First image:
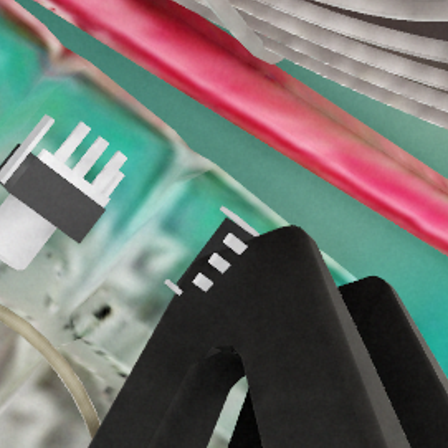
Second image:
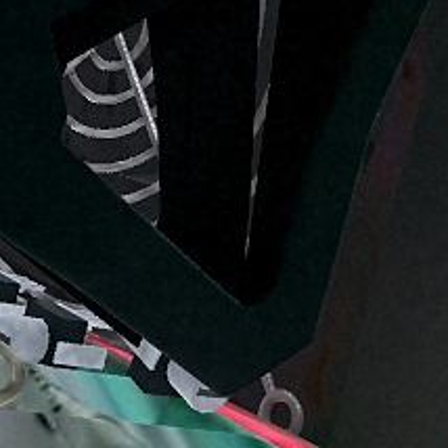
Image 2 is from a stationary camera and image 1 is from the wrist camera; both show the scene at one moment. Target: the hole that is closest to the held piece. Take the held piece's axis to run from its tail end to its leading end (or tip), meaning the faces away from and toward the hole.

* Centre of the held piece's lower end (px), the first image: (213, 259)
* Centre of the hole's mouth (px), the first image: (190, 279)
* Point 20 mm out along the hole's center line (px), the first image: (260, 334)
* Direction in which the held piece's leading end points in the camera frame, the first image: [-0.56, -0.29, 0.78]
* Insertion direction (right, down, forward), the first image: [-0.40, -0.13, 0.91]
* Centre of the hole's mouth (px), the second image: (140, 400)
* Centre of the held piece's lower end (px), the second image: (163, 386)
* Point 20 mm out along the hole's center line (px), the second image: (180, 251)
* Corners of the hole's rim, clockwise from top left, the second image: (31, 367), (167, 384), (252, 435), (107, 420)
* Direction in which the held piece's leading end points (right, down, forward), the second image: [-0.37, 0.91, 0.20]
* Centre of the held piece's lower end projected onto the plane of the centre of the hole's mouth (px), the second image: (159, 402)
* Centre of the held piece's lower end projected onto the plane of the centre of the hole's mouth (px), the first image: (206, 254)
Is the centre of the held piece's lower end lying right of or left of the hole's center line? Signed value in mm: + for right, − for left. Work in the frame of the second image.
+2
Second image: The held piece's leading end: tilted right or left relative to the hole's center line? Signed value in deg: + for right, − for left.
-9
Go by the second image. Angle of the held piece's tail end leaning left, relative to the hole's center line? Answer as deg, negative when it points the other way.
-9
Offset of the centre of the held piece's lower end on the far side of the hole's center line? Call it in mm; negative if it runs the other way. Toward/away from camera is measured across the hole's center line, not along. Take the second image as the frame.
+3
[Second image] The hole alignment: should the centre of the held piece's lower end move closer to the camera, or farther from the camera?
Closer
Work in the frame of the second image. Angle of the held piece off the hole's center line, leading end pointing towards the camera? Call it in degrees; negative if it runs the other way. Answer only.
-12
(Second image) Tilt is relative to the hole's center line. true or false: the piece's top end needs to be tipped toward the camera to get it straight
false
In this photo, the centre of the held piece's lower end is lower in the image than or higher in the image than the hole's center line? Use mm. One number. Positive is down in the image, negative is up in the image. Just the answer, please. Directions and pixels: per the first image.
-3
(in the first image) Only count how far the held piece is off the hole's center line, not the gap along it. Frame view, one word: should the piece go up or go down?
down
